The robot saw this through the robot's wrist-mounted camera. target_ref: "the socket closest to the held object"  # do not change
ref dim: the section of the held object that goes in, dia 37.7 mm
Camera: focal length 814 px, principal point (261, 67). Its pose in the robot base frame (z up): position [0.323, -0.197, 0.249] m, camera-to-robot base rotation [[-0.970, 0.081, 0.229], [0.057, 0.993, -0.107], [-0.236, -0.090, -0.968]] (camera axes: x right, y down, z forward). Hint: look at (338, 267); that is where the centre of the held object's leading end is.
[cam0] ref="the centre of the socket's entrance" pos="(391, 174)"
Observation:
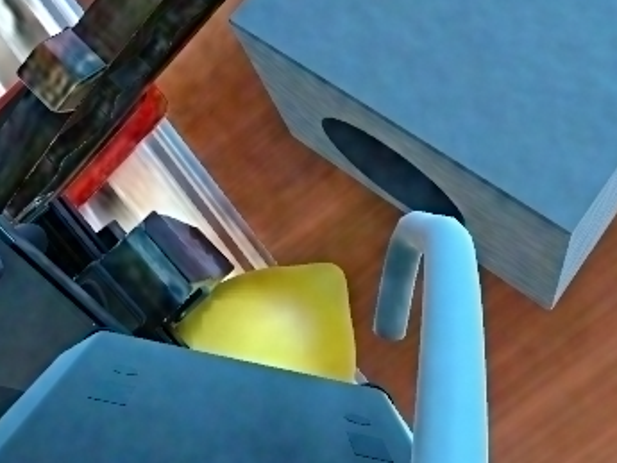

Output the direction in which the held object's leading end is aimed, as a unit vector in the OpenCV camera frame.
[0.64, -0.74, 0.22]
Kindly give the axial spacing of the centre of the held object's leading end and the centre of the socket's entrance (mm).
24.1 mm
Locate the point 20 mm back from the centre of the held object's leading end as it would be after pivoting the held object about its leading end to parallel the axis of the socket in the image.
(280, 344)
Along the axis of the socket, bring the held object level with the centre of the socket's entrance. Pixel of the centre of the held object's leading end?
(405, 178)
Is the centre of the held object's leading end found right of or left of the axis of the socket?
Right
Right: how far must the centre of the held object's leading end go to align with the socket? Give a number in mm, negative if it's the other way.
-3.0
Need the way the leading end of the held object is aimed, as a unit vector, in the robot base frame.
[-0.63, -0.72, -0.30]
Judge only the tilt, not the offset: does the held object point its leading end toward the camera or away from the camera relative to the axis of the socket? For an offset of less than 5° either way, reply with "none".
none
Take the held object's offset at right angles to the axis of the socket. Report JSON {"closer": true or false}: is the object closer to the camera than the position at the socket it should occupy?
{"closer": true}
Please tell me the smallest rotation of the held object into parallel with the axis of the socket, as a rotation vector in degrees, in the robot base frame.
[0, 0, 1]
